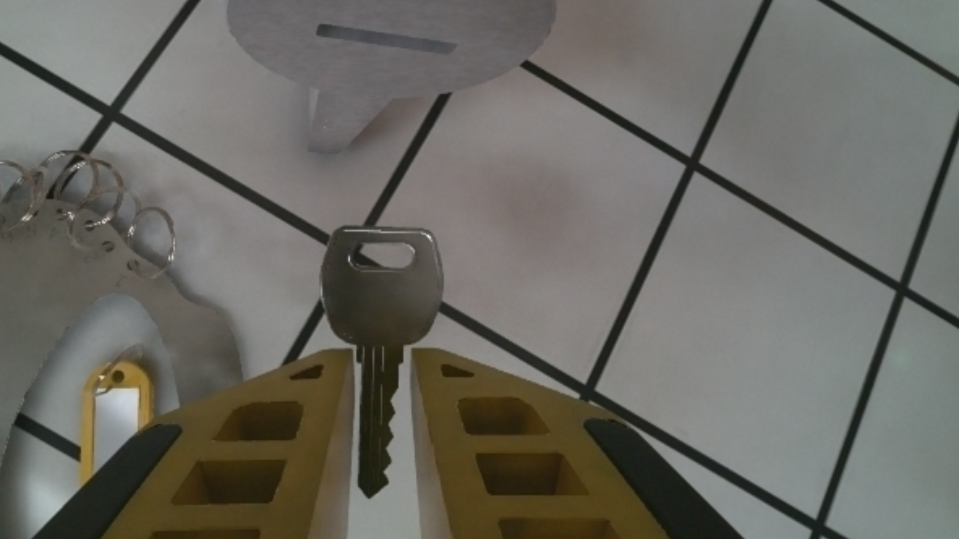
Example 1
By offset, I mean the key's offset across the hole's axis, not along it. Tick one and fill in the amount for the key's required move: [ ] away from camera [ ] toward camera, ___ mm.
Toward camera, 9 mm
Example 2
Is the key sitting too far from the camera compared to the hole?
Yes
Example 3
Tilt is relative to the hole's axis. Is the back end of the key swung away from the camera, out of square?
Yes
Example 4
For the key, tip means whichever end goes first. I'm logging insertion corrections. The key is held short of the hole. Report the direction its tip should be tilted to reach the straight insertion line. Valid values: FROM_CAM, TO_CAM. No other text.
FROM_CAM
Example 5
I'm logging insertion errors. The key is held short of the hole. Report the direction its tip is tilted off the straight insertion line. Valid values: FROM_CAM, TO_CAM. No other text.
TO_CAM
